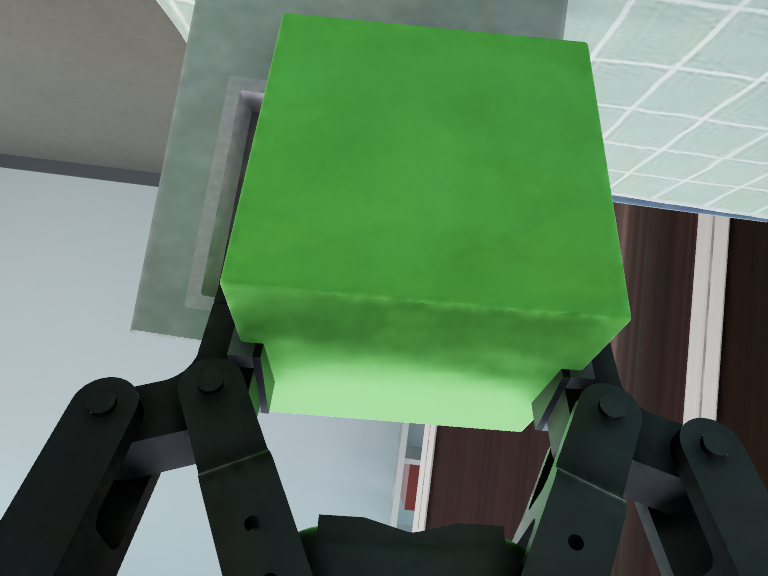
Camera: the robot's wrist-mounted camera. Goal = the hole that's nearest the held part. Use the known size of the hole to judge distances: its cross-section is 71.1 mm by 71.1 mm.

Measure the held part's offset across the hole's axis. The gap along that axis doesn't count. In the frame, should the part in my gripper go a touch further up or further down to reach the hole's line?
up
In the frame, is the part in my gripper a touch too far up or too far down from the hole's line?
down
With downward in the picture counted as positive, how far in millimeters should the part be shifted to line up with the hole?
-35.4 mm
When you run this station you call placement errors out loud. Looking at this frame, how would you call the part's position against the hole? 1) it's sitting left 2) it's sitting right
2
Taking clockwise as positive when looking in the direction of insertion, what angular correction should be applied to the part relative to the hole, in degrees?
4.0°
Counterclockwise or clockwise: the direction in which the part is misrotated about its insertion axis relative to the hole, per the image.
counterclockwise
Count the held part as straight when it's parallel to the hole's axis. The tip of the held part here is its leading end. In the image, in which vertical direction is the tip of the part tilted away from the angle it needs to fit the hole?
Down
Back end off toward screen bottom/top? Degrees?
Toward screen top, 21.7°
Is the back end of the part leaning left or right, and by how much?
Right, 4.2°
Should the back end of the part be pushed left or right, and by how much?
Left, 4.2°
